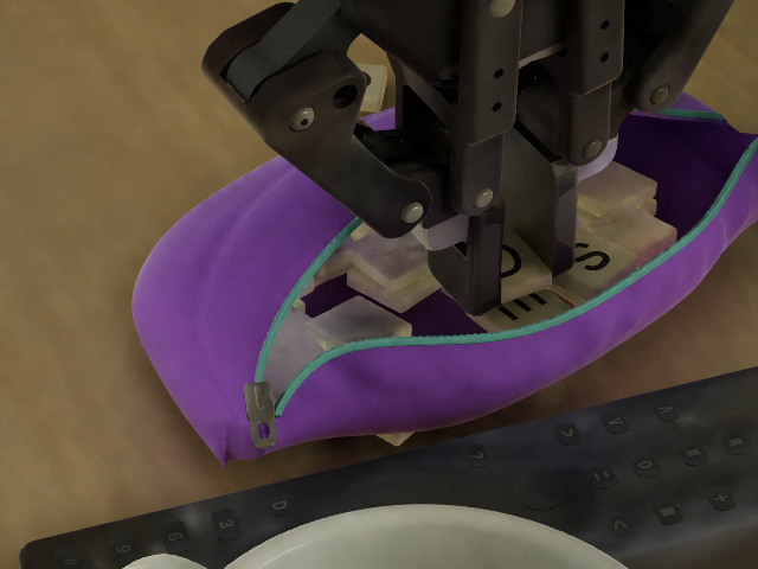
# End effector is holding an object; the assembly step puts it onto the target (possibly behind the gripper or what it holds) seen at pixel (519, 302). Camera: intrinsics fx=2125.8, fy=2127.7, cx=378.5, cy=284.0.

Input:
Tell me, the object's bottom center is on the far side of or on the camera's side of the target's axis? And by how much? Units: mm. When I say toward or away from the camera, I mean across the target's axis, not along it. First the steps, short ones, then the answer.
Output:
Bottom at [501, 273], target at [519, 302]
Gap along the axis ≈ 4.1 mm
Pushed straight on, it lands at [500, 286]
Its miss has a component of 14.8 px away from the camera
Scale that way ≈ 2.6 px/mm
Offset = 14.8 / 2.6 = 5.7 mm
Final answer: Far side, 5.7 mm

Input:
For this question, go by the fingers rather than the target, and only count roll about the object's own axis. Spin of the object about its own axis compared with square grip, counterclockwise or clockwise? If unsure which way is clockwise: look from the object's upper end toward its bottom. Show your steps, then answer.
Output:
Across its bottom, its midline runs from [465, 285] to [536, 261]
Square in the fingers, that would run from [468, 289] to [533, 257]
So it's rolled about 8° clockwise
Final answer: Clockwise

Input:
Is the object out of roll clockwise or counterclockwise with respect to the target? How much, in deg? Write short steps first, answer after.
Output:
Across its bottom, its midline runs from [465, 285] to [536, 261]
Matched to the target, that would run from [471, 292] to [530, 254]
So it's rolled about 16° clockwise
Final answer: Clockwise, 16°

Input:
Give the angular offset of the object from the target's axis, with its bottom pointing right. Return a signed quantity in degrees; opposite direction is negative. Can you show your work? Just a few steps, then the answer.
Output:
Bottom at [501, 273]
10 mm back along its center line: [501, 244]
If it were straight, that would be at [503, 239]
The difference has a component of 1.9 px left
At about 4.24 px/mm, that's 1.9 / 4.24 = 0.4 mm
Its upper end leans asin(0.4 / 10) = 2° that way, so its bottom points right
Final answer: 2

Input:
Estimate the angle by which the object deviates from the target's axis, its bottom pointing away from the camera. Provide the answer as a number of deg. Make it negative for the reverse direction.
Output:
9

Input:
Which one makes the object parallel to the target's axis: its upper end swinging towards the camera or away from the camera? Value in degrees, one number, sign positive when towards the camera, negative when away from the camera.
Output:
-9
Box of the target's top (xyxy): [463, 268, 575, 338]
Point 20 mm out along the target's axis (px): [524, 235]
